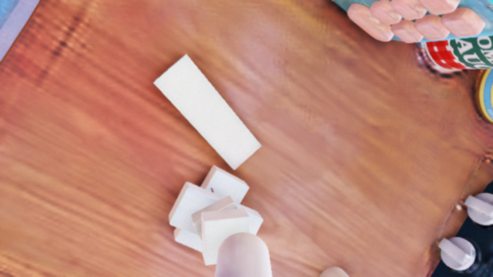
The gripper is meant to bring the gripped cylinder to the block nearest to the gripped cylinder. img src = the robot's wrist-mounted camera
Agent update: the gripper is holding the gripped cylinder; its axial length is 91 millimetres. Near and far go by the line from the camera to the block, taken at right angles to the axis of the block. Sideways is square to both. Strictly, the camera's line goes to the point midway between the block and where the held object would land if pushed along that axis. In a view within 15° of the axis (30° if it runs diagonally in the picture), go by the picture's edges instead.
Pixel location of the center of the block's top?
(227, 241)
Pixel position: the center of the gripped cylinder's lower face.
(243, 255)
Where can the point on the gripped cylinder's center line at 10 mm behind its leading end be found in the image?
(243, 264)
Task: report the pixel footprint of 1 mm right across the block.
1.6
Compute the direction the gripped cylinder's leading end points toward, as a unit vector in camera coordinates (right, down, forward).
[0.00, -0.21, 0.98]
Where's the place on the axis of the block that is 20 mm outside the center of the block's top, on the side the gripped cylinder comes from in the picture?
(235, 257)
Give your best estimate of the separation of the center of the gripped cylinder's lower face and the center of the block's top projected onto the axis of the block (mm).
15
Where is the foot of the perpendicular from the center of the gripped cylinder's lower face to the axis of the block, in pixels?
(233, 253)
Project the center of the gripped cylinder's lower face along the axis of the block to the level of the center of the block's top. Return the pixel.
(237, 243)
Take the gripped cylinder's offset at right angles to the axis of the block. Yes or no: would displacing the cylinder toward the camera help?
Yes
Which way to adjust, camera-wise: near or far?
Near.
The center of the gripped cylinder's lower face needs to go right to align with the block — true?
no
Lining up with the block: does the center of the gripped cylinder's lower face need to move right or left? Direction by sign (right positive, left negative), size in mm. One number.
-5
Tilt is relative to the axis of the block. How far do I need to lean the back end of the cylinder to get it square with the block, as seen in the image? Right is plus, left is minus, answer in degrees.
14°
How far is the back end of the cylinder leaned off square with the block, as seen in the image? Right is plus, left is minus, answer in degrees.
-14°
